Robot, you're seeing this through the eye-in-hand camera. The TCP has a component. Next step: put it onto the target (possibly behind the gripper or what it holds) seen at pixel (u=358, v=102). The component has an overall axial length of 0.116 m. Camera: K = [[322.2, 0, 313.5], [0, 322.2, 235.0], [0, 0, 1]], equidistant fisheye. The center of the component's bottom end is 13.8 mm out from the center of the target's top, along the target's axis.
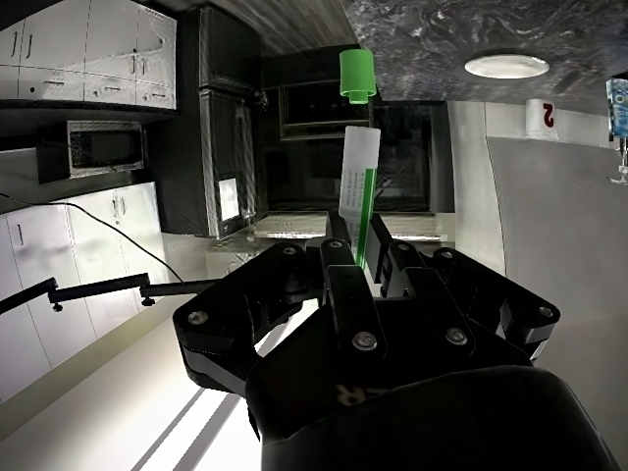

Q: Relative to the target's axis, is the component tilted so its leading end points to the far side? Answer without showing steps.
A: No
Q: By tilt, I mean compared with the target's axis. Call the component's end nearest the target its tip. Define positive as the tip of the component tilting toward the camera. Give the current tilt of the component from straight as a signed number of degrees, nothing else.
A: 6
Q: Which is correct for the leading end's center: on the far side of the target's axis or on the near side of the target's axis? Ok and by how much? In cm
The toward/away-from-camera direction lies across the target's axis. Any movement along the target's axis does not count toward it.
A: Hard to tell from this view: somewhere between 2.10 cm to the near side and 0.80 cm to the near side. I'd look again from closer, or from another side.
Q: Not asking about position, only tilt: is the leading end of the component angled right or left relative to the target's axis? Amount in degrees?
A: Right, 7°
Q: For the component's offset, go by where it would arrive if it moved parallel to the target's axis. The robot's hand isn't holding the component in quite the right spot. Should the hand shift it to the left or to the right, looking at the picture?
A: It should shift it to the left.
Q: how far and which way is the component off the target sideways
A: 1.7 mm right
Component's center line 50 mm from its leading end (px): (354, 224)
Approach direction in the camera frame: [-0.04, -0.97, -0.24]
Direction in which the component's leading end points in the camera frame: [0.06, -0.93, -0.36]
